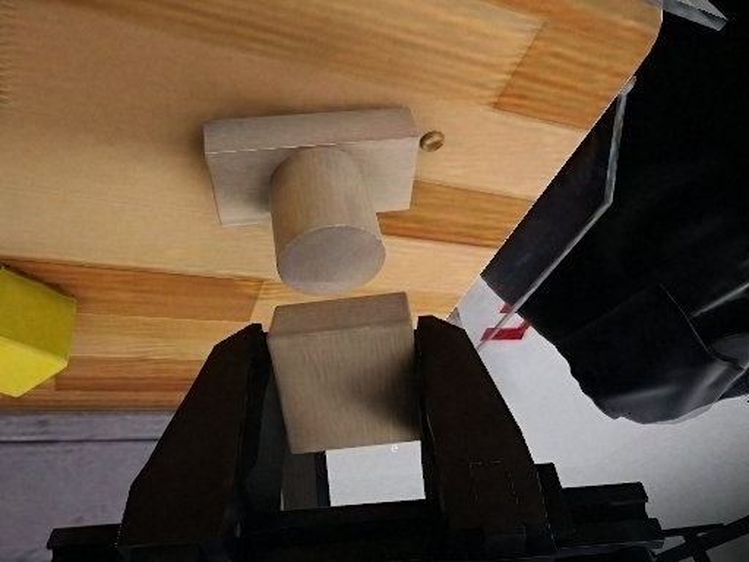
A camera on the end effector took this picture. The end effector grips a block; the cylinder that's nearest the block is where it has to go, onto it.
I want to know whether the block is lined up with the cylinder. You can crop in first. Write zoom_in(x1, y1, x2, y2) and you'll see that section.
zoom_in(200, 170, 500, 470)
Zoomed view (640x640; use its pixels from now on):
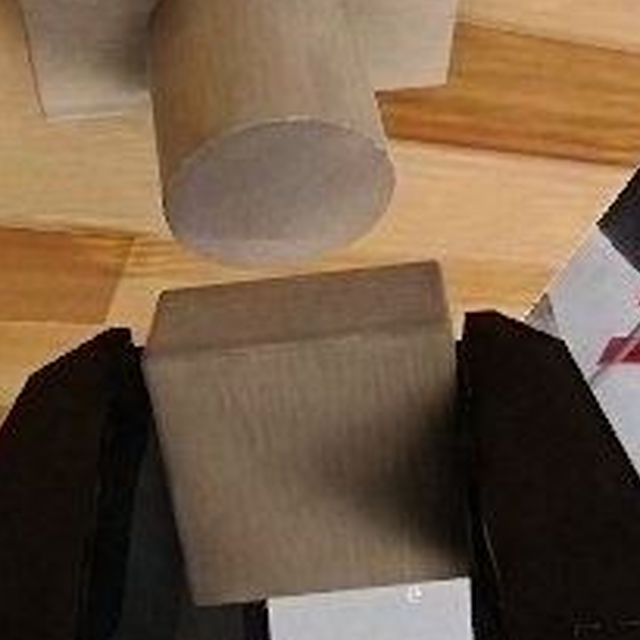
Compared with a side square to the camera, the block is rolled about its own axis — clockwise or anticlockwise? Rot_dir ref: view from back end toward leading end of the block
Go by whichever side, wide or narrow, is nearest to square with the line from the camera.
anticlockwise
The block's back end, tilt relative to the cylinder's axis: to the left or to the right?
left
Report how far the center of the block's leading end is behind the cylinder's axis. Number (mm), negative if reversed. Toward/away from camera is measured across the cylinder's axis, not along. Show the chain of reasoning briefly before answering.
Leading end at [318, 397], cylinder at [281, 200]
Gap along the axis ≈ 30.3 mm
Pushed straight on, it lands at [279, 187]
Its miss has a component of 12.5 px toward the viewer
Scale that way ≈ 5.12 px/mm
Offset = 12.5 / 5.12 = 2.4 mm
Answer: -2.4
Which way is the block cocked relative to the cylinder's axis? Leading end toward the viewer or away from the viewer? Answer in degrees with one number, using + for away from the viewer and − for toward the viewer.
29
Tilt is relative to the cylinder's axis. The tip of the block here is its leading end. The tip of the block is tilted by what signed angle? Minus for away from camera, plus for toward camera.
-29°
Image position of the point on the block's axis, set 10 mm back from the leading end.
[316, 448]
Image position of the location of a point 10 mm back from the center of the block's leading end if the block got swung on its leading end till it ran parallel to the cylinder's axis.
[333, 479]
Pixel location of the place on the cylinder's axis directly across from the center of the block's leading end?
[319, 408]
